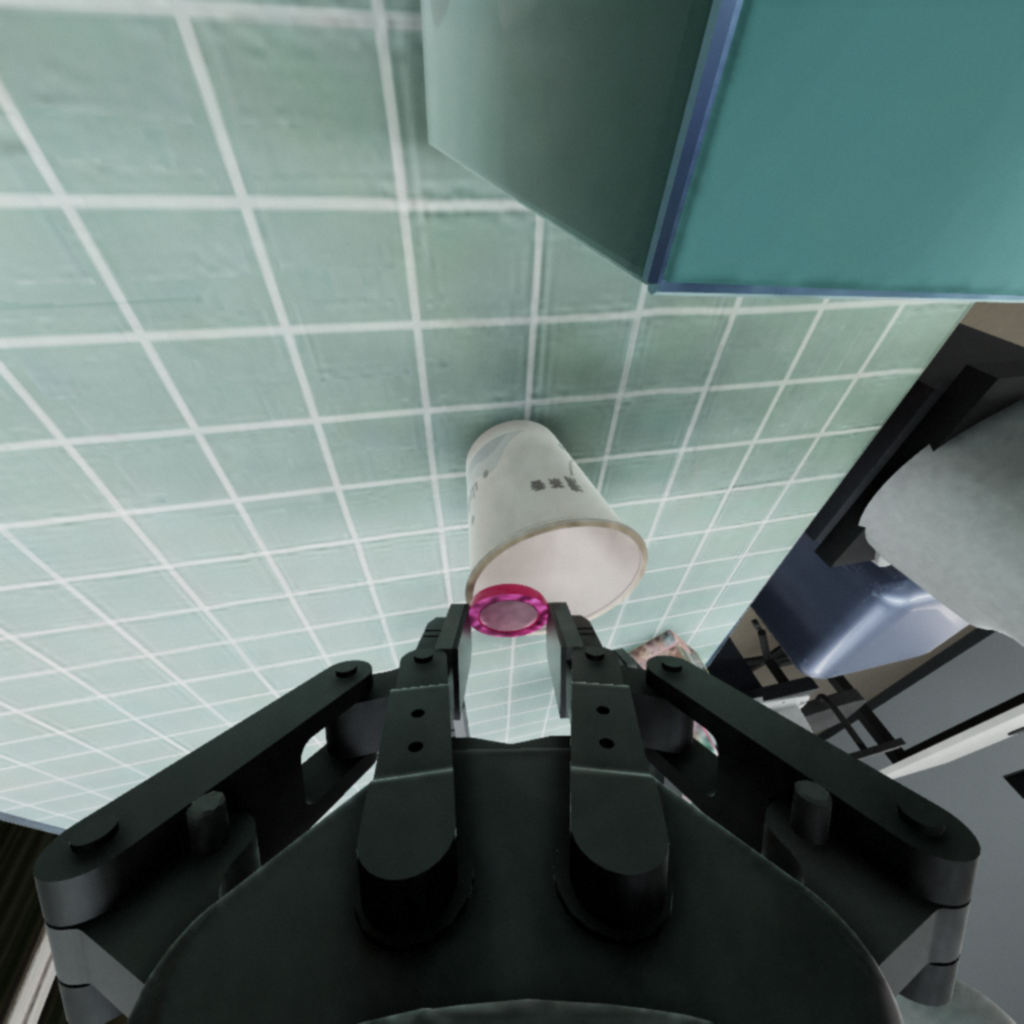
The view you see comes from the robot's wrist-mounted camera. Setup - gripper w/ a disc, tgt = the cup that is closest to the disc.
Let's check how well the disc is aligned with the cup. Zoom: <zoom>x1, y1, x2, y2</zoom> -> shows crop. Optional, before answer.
<zoom>190, 290, 720, 820</zoom>
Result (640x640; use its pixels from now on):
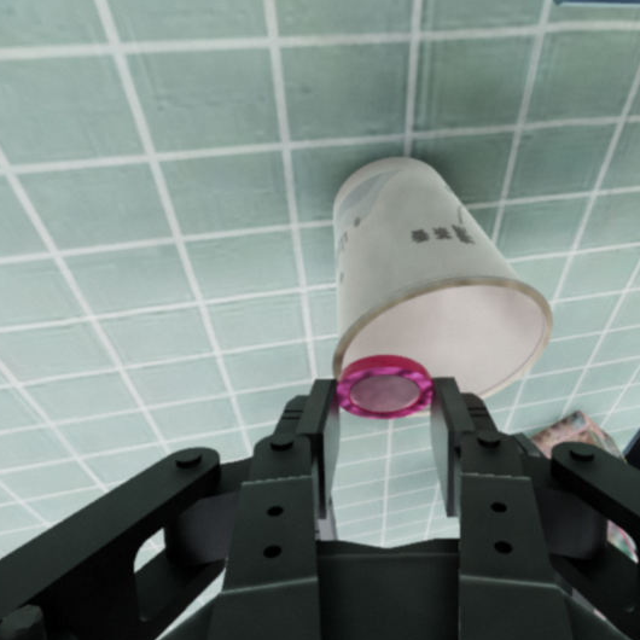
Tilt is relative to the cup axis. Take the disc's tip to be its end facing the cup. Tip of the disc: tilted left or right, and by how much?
Right by 11°
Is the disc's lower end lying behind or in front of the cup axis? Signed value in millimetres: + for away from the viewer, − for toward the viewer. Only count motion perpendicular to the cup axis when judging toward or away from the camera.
-7.4
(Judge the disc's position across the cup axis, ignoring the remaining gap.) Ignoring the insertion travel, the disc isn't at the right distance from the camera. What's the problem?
It's too close to the camera.
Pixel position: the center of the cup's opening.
(446, 356)
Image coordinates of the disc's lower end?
(384, 378)
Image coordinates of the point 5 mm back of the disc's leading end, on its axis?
(384, 392)
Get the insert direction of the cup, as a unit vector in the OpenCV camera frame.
[-0.22, -0.68, 0.70]
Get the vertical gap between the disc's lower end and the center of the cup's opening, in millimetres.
5.5
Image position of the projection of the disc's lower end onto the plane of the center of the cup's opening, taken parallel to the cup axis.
(380, 363)
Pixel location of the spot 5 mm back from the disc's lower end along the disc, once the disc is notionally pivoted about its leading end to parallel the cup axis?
(388, 391)
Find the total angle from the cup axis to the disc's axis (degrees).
11
